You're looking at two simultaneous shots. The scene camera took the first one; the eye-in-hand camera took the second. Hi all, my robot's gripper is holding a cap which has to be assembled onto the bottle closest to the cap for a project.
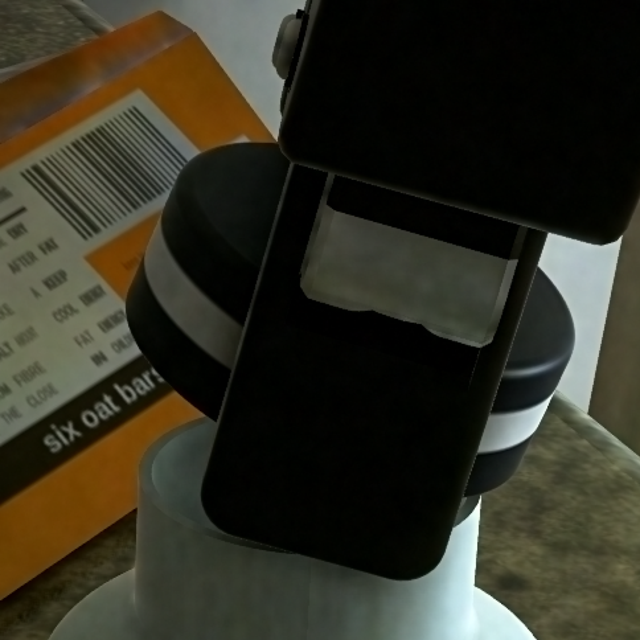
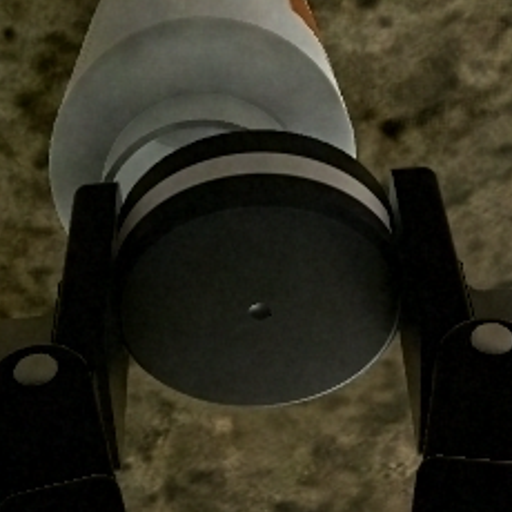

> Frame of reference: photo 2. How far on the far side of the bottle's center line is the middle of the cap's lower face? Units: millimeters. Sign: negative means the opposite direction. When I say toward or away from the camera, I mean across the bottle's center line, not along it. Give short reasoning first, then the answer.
Photo 2: leading end at (255, 239), bottle at (203, 221)
Photo 1: leading end at (324, 379), bottle at (311, 477)
Let g be the gap along the axis, d the offset away from photo 2's camera, and s the offset to the right in photo 2
s ≈ 7.4 mm
In photo 2 it looks 2.4 mm out along the axis: 0.37 g + 0.93 d - 0.05 s = 2.4
In photo 1 it looks 9.2 mm out along the axis: 0.9 g - 0.03 d + 0.44 s = 9.2
Solving: g = 6.6 mm, d = 0.3 mm
Answer: 0.3
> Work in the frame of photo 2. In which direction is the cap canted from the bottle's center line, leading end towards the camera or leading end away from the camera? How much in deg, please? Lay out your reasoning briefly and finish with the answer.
If it were straight, the cap would be seen about 23° from end-on
It's seen about 42° from end-on
Its rear end leans 42 - 23 = 19° away from the camera, so its leading end points towards the camera
Answer: towards, 19 degrees
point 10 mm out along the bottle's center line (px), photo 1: (316, 378)
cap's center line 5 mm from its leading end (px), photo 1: (344, 334)
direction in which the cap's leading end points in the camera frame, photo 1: [-0.42, 0.81, 0.41]
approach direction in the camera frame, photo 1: [-0.10, 0.89, 0.44]
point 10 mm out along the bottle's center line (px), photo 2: (203, 248)
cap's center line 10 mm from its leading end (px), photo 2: (258, 288)
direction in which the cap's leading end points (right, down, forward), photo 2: [-0.04, -0.58, 0.82]
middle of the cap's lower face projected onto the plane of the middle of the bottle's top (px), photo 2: (253, 221)
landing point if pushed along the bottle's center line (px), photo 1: (321, 443)
